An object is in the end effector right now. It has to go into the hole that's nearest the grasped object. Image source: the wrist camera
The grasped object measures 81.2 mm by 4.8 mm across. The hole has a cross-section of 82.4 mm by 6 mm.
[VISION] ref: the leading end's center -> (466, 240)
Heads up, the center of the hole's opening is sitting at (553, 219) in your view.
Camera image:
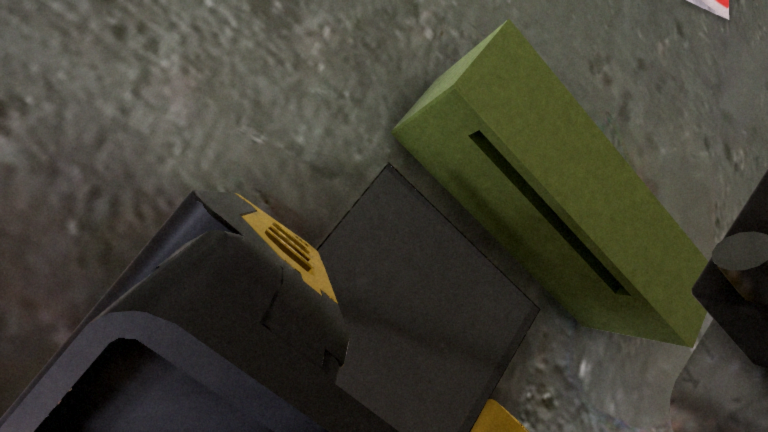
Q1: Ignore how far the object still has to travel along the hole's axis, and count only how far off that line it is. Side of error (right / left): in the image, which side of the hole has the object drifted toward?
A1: Left
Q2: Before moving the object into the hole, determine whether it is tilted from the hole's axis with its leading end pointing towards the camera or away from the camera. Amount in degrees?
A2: Towards, 1°
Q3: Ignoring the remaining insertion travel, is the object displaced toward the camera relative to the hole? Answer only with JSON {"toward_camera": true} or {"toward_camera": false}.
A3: {"toward_camera": false}
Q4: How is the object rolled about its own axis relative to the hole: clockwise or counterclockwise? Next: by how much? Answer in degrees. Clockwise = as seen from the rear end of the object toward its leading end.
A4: Clockwise, 1°
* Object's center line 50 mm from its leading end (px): (384, 359)
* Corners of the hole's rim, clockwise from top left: (467, 135), (479, 129), (631, 295), (615, 294)
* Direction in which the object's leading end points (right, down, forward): [0.59, -0.75, 0.30]
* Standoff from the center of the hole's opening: 1.9 cm
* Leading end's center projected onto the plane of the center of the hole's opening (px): (492, 201)
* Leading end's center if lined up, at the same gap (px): (527, 264)
